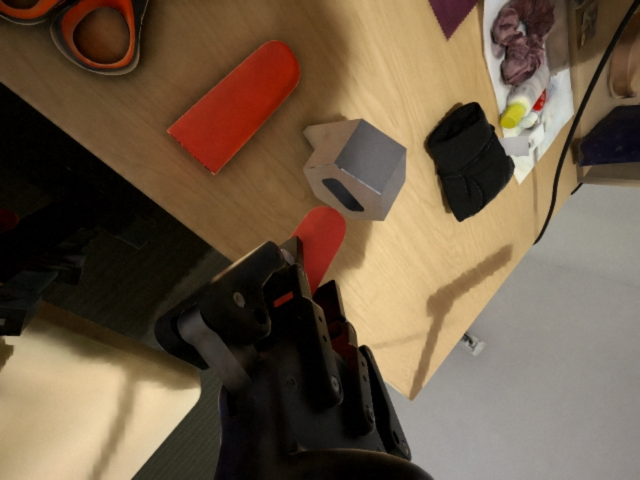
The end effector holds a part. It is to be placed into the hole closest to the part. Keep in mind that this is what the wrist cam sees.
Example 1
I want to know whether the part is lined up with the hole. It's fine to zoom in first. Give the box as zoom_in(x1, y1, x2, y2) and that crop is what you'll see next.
zoom_in(200, 120, 430, 350)
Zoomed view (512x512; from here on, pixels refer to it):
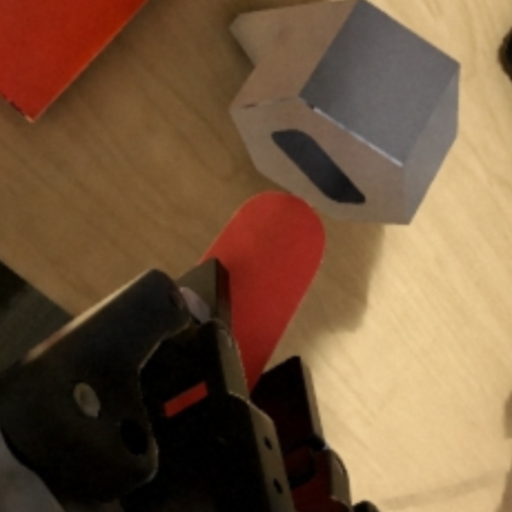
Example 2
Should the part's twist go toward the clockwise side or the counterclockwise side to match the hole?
counterclockwise
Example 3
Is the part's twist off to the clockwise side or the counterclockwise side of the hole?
clockwise
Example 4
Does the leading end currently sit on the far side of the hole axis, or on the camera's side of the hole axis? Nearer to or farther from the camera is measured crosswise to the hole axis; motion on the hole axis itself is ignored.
Far side
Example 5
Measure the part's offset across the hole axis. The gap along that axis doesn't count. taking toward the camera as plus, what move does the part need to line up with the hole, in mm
+4.9 mm
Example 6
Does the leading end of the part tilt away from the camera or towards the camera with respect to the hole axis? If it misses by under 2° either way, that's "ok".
ok
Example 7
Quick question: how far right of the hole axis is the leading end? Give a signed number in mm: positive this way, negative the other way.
1.4
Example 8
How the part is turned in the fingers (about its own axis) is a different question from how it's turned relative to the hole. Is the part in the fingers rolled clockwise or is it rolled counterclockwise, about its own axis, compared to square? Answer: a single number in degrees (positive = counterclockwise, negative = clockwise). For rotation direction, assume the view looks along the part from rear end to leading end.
-11
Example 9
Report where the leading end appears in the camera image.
(301, 207)
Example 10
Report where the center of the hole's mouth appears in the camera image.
(319, 168)
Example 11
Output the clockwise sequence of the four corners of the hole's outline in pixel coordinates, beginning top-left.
(264, 132), (303, 128), (372, 204), (332, 202)
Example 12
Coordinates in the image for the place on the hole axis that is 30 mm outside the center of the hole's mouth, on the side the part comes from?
(275, 241)
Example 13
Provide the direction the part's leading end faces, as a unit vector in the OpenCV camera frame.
[0.52, -0.82, 0.25]
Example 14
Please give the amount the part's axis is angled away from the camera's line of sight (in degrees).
69°
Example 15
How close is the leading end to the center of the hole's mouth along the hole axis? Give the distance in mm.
13.3 mm
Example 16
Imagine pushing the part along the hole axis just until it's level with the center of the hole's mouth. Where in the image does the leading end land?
(319, 176)
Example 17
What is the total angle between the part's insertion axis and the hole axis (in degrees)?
2°
